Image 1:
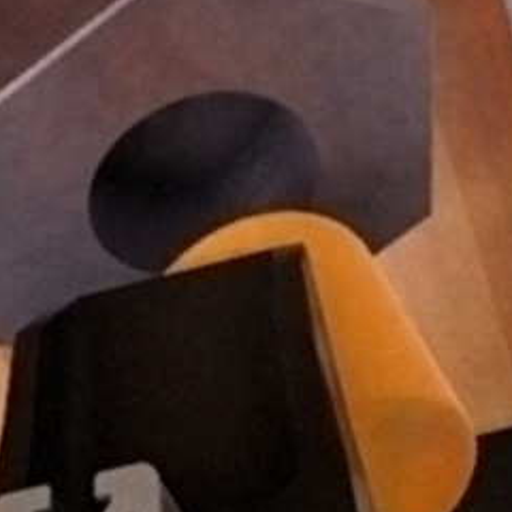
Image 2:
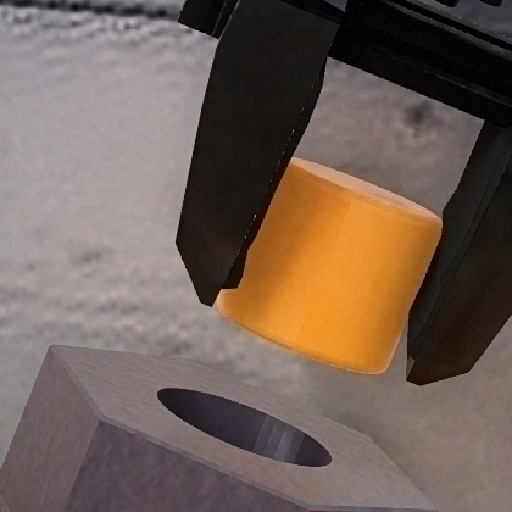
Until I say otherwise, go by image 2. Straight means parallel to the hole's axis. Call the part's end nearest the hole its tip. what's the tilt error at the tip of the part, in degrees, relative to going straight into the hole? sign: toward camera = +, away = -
+3°
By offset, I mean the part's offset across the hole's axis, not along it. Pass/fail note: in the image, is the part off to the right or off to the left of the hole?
Off to the right
